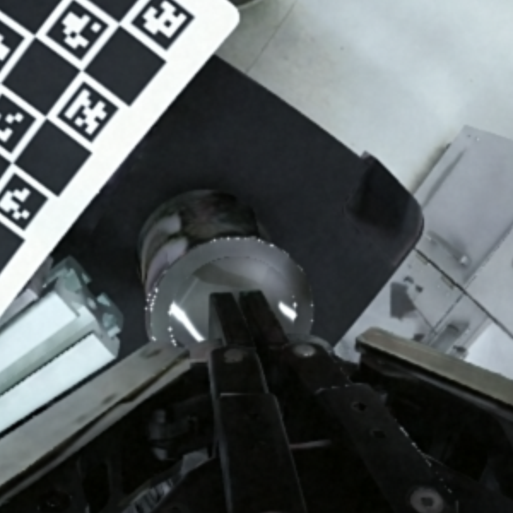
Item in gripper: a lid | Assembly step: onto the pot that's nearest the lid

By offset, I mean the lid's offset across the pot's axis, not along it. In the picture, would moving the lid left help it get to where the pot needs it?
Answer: Yes
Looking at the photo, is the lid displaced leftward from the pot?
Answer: No
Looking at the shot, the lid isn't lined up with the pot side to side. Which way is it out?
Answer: Right
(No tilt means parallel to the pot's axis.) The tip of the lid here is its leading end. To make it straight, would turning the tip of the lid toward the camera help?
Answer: Yes
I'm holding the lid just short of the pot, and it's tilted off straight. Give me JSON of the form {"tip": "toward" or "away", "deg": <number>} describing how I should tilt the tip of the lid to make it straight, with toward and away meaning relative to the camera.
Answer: {"tip": "toward", "deg": 4}
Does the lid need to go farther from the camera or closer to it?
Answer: Farther from the camera, by 7 mm.
